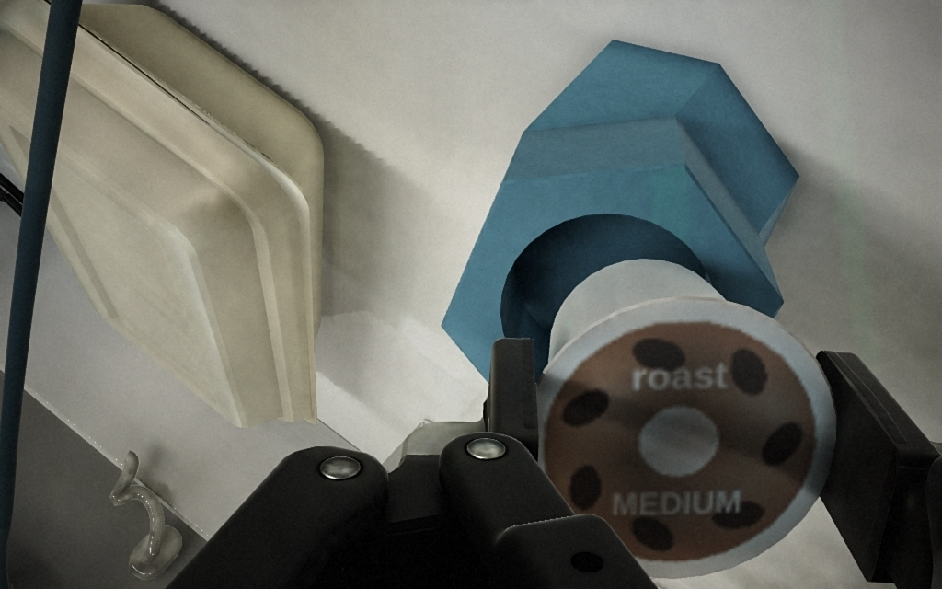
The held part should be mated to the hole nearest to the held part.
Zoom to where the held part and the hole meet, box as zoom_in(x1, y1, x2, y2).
zoom_in(410, 60, 870, 520)
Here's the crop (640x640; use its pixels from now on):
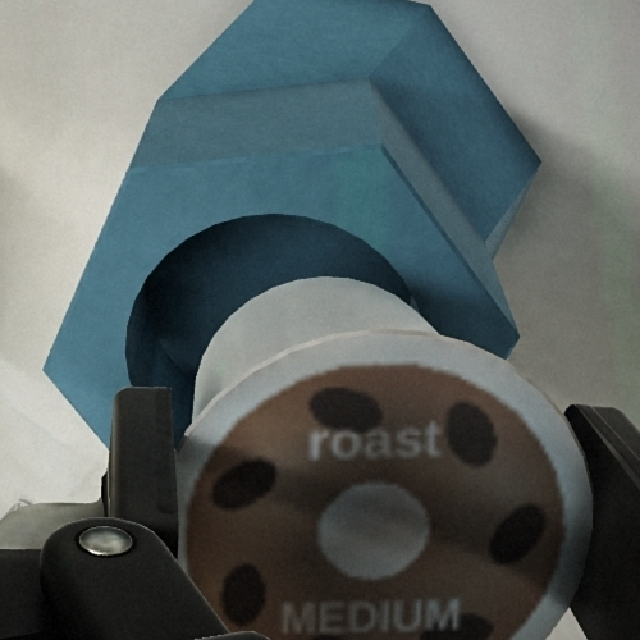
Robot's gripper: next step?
Tilt the held part's back end 7° left and 4° away from the camera, pivoting on its leading end. Move the held part 7 mm left and 4 mm toward the camera. Then push it straight in.
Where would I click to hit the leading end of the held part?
(318, 392)
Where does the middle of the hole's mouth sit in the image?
(272, 355)
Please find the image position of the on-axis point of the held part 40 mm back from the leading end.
(366, 521)
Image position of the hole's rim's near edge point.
(273, 213)
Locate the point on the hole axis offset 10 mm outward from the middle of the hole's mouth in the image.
(271, 384)
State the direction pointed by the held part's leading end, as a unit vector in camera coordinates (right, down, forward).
[0.02, -0.34, 0.94]
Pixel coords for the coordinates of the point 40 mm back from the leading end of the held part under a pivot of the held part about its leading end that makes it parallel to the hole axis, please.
(322, 539)
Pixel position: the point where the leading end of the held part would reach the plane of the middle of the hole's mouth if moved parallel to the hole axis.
(318, 381)
